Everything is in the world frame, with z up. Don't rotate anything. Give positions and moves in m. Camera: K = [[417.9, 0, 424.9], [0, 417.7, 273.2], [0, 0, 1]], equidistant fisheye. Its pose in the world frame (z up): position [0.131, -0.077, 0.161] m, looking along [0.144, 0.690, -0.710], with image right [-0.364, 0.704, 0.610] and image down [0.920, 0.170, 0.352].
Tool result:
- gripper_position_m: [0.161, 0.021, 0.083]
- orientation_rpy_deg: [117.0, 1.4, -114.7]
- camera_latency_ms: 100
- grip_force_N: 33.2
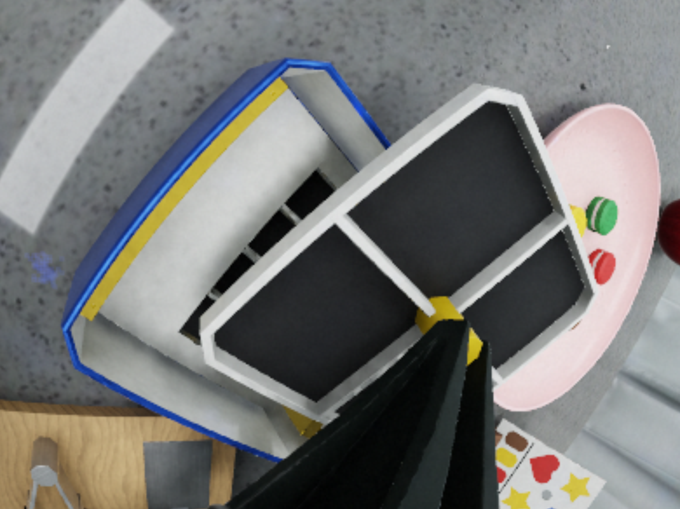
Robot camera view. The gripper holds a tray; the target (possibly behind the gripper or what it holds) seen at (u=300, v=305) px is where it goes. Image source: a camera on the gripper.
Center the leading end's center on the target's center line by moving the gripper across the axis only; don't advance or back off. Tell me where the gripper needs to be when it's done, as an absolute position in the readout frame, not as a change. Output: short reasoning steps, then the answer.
Now at [0.161, 0.021, 0.083]
Move by [0.014, -0.035, 0.000]
x: 0.161 + 0.014 = 0.175
y: 0.021 - 0.035 = -0.014
z: 0.083 + 0.000 = 0.083
Answer: [0.175, -0.014, 0.083]
